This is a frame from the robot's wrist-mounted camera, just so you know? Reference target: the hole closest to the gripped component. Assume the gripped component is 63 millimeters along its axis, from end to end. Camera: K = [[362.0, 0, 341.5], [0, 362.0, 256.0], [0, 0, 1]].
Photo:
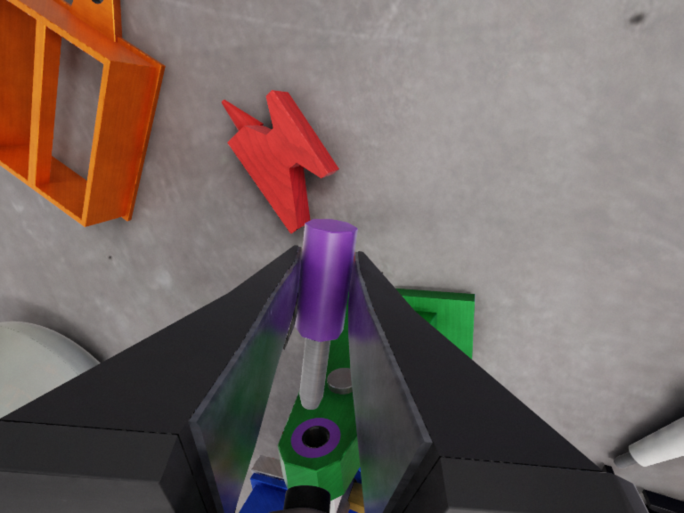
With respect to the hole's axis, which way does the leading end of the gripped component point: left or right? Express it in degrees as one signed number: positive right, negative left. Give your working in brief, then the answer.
Leading end at (310, 404)
50 mm back along its center line: (326, 267)
If it were straight, that would be at (289, 266)
The difference has a component of 36.1 px right
At about 3.39 px/mm, that's 36.1 / 3.39 = 10.6 mm
Its back end leans asin(10.6 / 50) = 12° that way, so its leading end points left
Final answer: -12
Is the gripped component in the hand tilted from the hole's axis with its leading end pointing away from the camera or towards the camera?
Away
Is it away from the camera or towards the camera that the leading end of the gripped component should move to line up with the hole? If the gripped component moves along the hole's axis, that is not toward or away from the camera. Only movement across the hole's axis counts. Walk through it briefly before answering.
Leading end at (310, 404), hole at (315, 436)
Gap along the axis ≈ 17.0 mm
Pushed straight in, it lands at (316, 443)
Its miss has a component of 6.2 px towards the camera
Scale that way ≈ 2.17 px/mm
Offset = 6.2 / 2.17 = 2.9 mm
Final answer: Away
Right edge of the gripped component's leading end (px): (319, 403)
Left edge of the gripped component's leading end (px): (300, 404)
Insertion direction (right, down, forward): [0.09, 0.94, 0.32]
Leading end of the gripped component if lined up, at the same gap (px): (310, 398)
